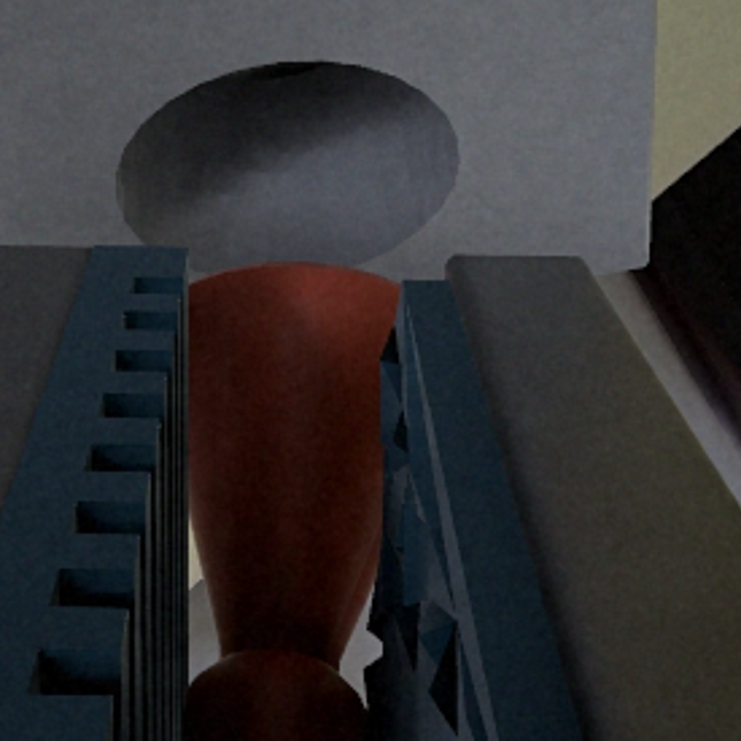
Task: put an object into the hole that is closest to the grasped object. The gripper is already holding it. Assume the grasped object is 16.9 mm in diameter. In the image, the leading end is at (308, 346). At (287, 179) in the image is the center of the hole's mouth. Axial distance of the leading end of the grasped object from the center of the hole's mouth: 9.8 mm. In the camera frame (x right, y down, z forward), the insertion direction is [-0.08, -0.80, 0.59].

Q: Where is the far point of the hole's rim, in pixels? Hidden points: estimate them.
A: (301, 278)
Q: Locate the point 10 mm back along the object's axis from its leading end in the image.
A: (292, 523)
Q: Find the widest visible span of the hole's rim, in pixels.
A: 346 px
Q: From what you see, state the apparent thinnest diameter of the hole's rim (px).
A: 216 px
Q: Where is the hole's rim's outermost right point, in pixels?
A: (460, 156)
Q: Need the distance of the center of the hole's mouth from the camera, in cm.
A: 9.3 cm
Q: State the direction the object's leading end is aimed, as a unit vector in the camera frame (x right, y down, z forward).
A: [0.11, -0.83, 0.55]
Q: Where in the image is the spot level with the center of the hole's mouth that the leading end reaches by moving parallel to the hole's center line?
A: (288, 197)
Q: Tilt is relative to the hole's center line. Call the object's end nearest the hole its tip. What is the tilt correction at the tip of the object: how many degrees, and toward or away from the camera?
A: 2° away from the camera
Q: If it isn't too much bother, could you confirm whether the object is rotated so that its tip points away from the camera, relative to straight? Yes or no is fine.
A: No
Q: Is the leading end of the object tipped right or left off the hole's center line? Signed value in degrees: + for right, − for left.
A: 11
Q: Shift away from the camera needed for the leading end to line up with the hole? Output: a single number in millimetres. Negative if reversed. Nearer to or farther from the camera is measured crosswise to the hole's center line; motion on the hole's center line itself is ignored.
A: -1.6
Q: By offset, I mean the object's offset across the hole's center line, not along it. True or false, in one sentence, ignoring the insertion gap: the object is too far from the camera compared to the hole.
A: True, it is too far from the camera.
